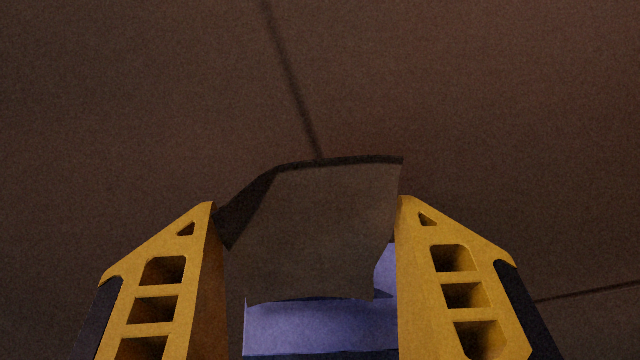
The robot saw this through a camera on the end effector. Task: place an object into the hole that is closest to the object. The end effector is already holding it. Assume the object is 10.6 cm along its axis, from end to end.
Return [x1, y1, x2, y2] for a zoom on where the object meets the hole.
[170, 90, 440, 360]
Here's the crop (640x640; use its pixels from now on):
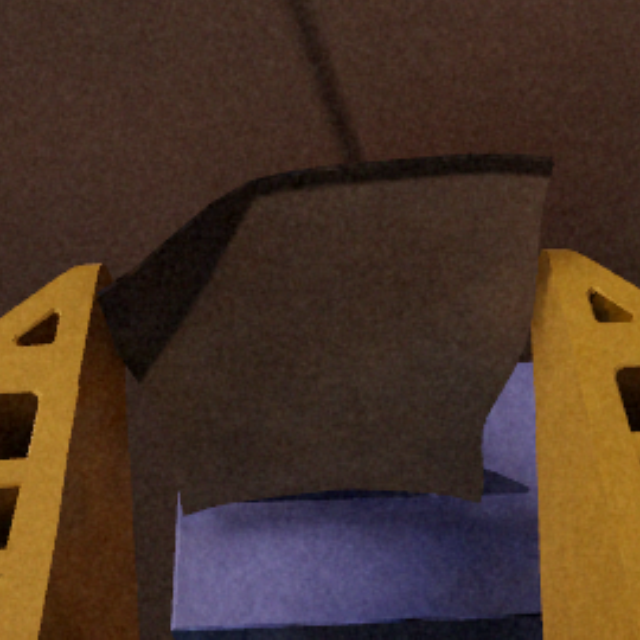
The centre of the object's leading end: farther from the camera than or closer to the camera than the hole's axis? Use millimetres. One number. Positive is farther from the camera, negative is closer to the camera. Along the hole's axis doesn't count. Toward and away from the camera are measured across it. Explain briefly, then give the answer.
Leading end at (332, 498), hole at (384, 481)
Gap along the axis ≈ 5.5 mm
Pushed straight in, it lands at (331, 508)
Its miss has a component of 33.7 px closer to the camera
Scale that way ≈ 4.88 px/mm
Offset = 33.7 / 4.88 = 6.9 mm
=> -6.9
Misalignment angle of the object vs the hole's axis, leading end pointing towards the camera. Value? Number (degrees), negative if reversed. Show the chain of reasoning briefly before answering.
Leading end at (332, 498)
50 mm back along its center line: (335, 385)
If it were straight, that would be at (339, 384)
The difference has a component of 1.6 px closer to the camera
At about 5.93 px/mm, that's 1.6 / 5.93 = 0.3 mm
Its rear end leans asin(0.3 / 50) = 0° that way
=> 0
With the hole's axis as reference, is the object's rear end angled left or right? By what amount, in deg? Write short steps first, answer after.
Leading end at (332, 498)
50 mm back along its center line: (335, 385)
If it were straight, that would be at (339, 384)
The difference has a component of 3.9 px left
At about 6.49 px/mm, that's 3.9 / 6.49 = 0.6 mm
Its rear end leans asin(0.6 / 50) = 1° that way, so its leading end points right
=> Left, 1°
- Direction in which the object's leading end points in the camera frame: [-0.03, 0.57, 0.82]
